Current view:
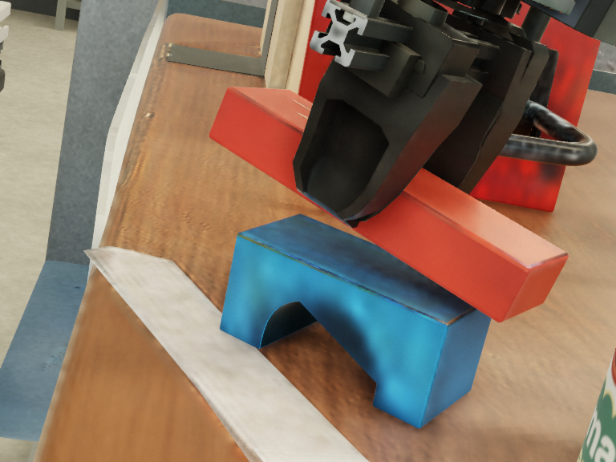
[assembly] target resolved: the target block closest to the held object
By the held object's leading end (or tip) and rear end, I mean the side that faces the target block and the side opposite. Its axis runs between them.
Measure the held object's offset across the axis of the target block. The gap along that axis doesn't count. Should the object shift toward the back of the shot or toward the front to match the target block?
Toward the front

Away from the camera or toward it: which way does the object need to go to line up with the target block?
toward

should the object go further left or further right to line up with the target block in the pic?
further right

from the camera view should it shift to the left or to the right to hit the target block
to the right

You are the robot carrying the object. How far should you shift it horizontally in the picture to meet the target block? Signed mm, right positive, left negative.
+2 mm

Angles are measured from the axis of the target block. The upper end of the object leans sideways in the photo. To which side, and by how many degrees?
Right, 11°

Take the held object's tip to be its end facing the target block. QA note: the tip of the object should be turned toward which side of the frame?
Right

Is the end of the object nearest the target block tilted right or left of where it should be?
left
